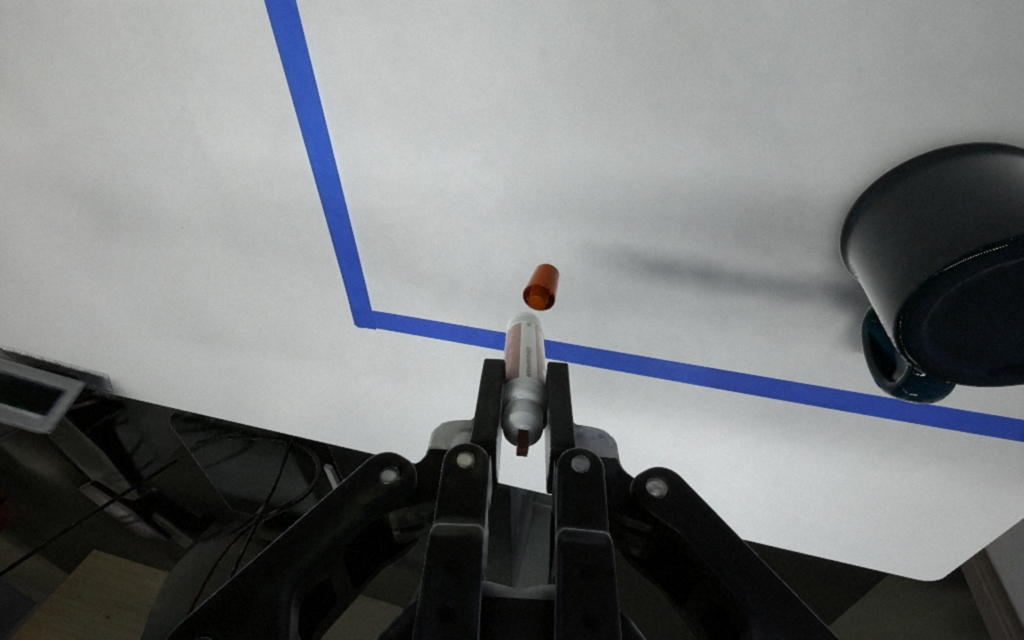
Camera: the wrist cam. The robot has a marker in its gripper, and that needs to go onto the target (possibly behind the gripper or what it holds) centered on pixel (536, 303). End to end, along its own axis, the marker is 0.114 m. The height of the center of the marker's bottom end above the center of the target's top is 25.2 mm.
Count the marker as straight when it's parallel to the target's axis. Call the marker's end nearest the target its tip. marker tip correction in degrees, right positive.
6

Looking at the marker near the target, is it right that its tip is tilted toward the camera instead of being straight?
No

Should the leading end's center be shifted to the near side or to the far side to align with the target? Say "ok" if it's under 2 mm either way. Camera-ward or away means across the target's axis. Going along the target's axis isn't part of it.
Far side

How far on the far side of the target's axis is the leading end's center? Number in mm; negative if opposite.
-3.3

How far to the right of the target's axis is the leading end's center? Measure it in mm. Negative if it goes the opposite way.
-1.3

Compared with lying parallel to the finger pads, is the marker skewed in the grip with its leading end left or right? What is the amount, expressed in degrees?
0°

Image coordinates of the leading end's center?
(524, 329)

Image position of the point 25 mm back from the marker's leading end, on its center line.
(524, 345)

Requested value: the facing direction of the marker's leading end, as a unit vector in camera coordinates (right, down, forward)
[0.03, -0.28, 0.96]

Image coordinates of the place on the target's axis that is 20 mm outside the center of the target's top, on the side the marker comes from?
(528, 327)

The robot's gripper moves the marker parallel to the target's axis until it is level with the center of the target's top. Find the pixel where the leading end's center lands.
(535, 298)
